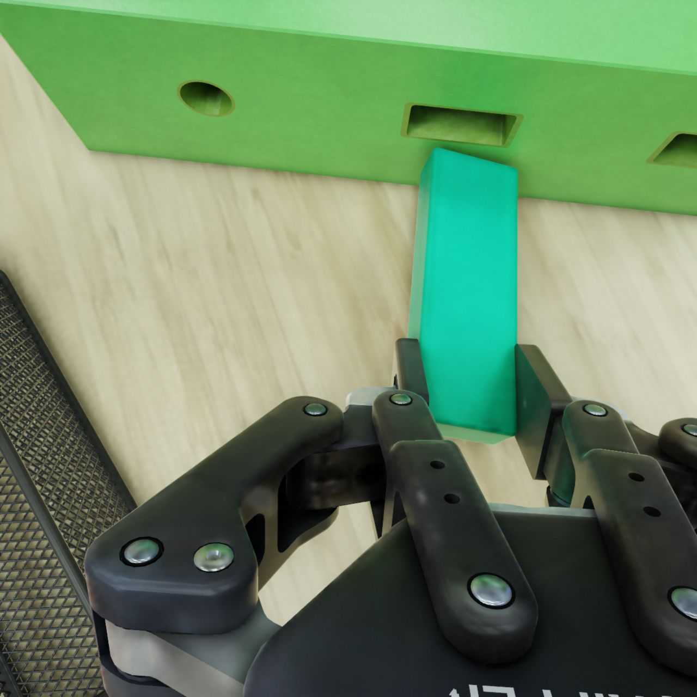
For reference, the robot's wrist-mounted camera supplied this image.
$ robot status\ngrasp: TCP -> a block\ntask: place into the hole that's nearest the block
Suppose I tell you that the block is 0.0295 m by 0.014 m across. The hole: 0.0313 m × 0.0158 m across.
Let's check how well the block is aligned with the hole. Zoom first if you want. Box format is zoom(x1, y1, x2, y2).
zoom(240, 60, 670, 490)
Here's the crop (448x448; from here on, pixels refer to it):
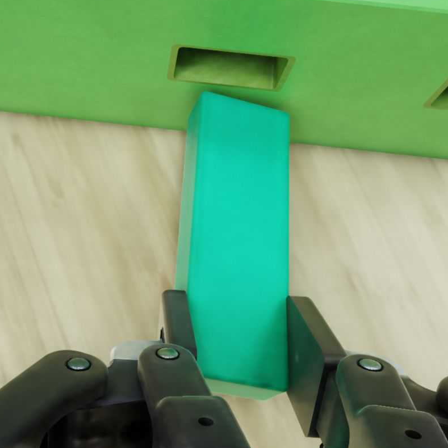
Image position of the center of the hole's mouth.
[228, 69]
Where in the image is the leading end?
[238, 114]
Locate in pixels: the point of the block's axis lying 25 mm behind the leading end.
[235, 179]
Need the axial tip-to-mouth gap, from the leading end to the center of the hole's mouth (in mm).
4 mm
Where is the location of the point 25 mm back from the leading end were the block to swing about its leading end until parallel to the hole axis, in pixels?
[232, 186]
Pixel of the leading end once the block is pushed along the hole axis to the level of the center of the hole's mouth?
[238, 103]
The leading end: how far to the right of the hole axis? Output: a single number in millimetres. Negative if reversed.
4
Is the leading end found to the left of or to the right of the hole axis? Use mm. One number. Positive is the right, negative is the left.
4
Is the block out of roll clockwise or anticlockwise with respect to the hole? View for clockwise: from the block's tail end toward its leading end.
Clockwise
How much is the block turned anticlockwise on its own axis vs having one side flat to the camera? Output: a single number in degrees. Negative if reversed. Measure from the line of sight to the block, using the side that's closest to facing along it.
-23
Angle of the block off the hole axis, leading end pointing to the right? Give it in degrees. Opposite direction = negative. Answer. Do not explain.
-1
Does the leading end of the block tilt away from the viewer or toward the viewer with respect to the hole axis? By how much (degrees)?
Away, 9°
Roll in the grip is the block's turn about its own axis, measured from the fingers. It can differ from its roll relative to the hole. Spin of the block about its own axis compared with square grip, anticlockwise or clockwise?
Clockwise
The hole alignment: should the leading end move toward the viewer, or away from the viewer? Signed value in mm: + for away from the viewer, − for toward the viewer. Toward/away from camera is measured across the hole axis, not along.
-19
